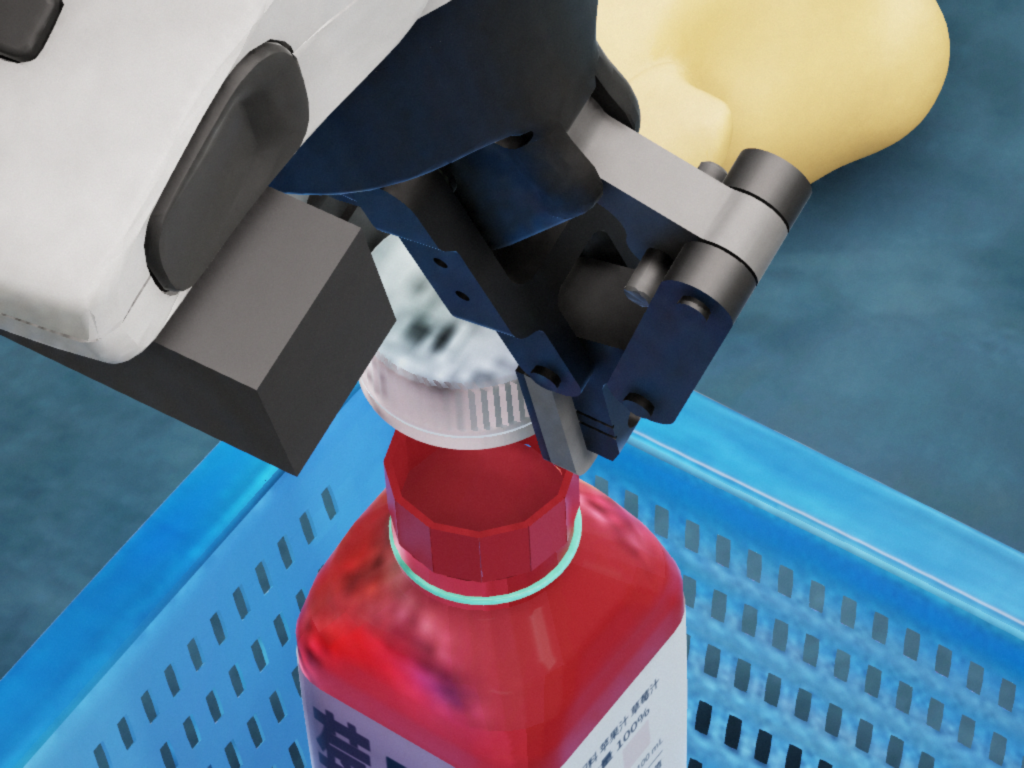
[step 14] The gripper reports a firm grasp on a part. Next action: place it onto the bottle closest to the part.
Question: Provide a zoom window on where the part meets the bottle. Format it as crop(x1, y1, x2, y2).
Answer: crop(200, 180, 680, 660)
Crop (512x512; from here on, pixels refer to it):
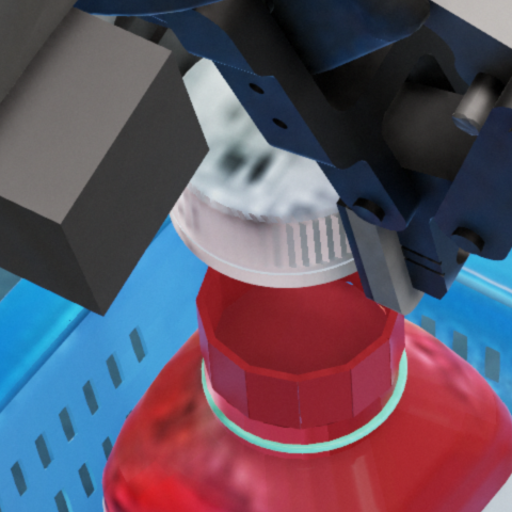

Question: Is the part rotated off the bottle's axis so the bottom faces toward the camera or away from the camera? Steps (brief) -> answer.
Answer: Bottom at [291, 187]
10 mm back along its center line: [288, 147]
If it were straight, that would be at [289, 146]
The difference has a component of 1.4 px toward the camera
At about 4.85 px/mm, that's 1.4 / 4.85 = 0.3 mm
Its back end leans asin(0.3 / 10) = 2° that way, so its bottom points away from the camera
So: away

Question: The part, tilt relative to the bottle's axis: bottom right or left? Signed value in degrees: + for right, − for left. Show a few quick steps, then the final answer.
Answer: Bottom at [291, 187]
10 mm back along its center line: [288, 147]
If it were straight, that would be at [289, 146]
The difference has a component of 0.8 px left
At about 6.36 px/mm, that's 0.8 / 6.36 = 0.1 mm
Its back end leans asin(0.1 / 10) = 1° that way, so its bottom points right
So: 1

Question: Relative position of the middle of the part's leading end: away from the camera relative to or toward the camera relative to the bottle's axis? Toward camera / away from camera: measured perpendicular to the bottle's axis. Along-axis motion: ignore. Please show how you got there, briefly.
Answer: Bottom at [291, 187], bottle at [299, 299]
Gap along the axis ≈ 33.1 mm
Pushed straight on, it lands at [300, 314]
Its miss has a component of 15.9 px toward the camera
Scale that way ≈ 4.75 px/mm
Offset = 15.9 / 4.75 = 3.3 mm
So: toward

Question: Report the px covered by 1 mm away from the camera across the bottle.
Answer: 4.7

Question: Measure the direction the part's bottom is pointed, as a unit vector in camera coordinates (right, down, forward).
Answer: [0.05, 0.61, 0.79]

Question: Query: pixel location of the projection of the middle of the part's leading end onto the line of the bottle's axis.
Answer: [290, 170]

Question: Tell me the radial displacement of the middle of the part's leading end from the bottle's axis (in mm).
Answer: 3.4
